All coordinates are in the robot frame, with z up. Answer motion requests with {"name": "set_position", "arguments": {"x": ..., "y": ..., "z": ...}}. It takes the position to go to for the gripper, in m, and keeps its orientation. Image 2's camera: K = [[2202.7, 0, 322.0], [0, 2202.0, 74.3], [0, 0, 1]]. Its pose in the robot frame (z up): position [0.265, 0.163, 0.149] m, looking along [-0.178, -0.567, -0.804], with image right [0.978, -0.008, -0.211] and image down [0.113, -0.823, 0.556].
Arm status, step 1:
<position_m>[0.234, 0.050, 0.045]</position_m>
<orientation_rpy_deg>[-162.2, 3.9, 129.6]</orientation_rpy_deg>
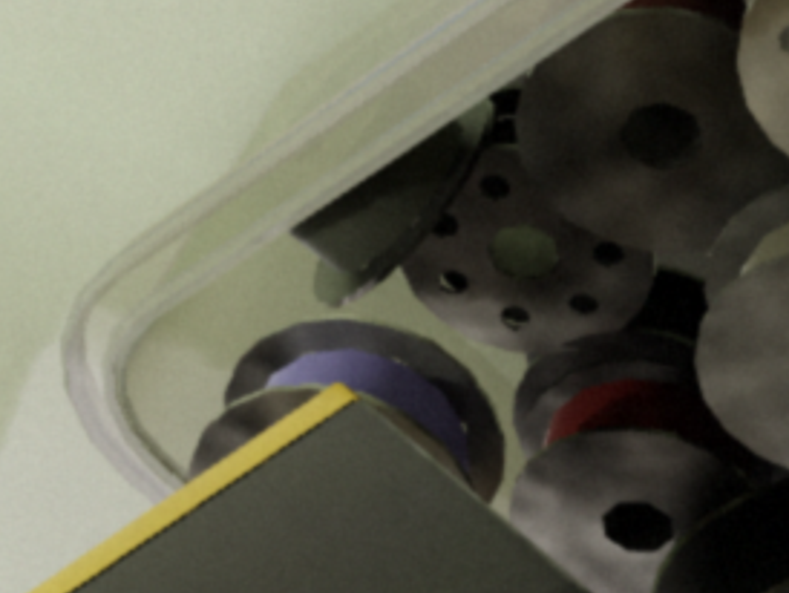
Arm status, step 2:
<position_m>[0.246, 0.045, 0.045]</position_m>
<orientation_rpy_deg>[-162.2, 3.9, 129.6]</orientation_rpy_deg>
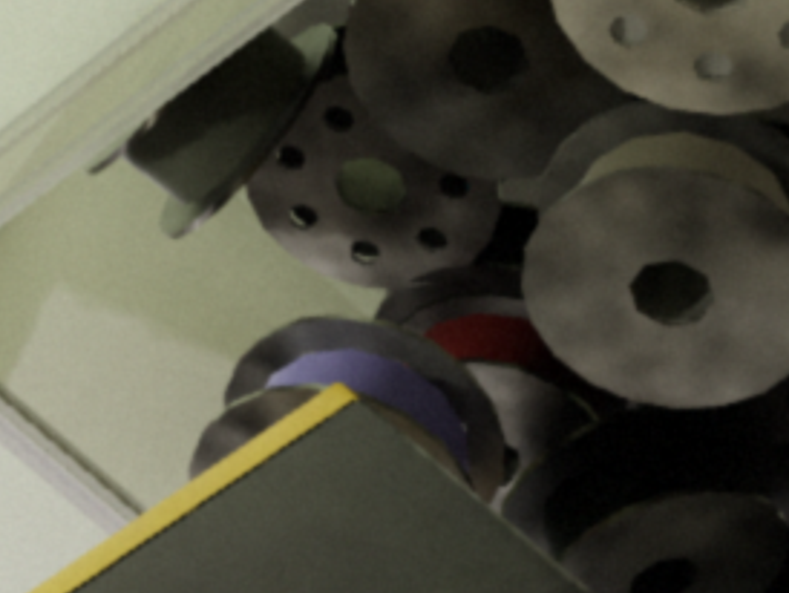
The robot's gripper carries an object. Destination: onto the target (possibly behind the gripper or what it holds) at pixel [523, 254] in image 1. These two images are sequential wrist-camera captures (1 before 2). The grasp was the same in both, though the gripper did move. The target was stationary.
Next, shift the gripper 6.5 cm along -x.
{"name": "set_position", "arguments": {"x": 0.181, "y": 0.045, "z": 0.045}}
